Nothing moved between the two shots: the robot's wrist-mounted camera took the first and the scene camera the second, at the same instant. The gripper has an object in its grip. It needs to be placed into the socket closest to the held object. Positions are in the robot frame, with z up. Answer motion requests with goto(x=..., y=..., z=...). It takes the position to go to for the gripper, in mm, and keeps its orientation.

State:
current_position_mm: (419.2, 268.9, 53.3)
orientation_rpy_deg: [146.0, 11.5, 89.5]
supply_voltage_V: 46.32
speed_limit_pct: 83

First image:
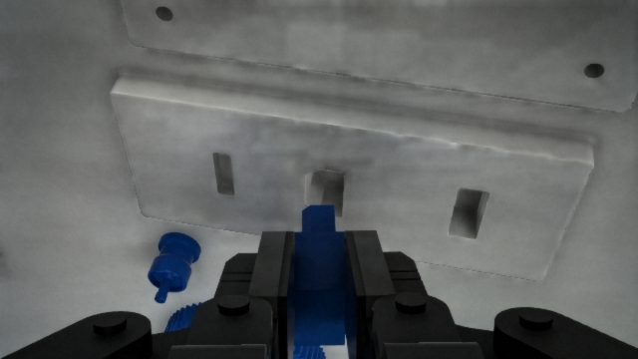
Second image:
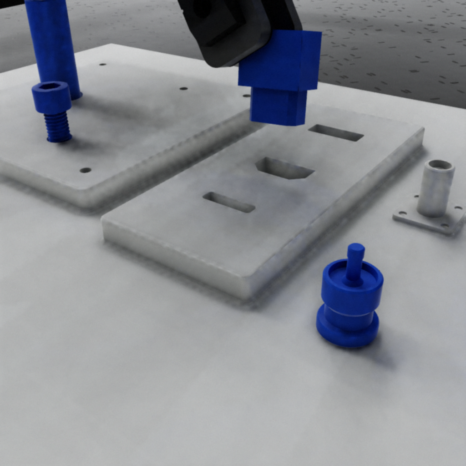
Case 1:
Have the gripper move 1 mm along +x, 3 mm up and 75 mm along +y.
goto(x=420.2, y=343.9, z=56.3)

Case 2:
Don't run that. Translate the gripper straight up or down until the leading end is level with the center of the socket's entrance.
goto(x=419.2, y=268.9, z=38.9)
